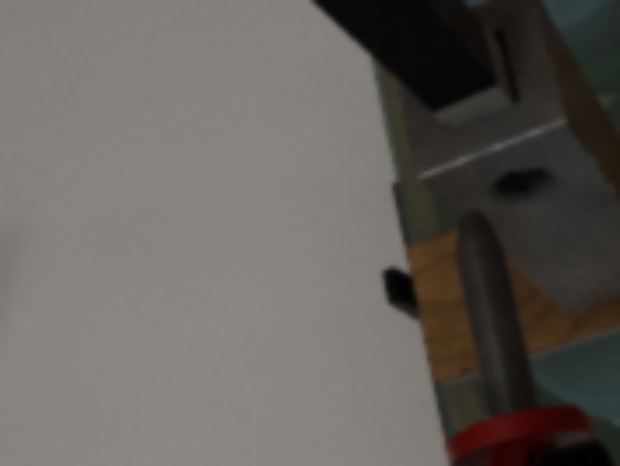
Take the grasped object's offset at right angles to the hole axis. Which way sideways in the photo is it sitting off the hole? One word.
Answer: left
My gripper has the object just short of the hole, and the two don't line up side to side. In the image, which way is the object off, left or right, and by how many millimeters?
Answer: Left, 7 mm
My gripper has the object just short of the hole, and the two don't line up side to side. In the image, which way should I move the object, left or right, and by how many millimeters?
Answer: Right, 7 mm
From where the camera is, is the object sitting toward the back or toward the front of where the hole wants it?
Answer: front
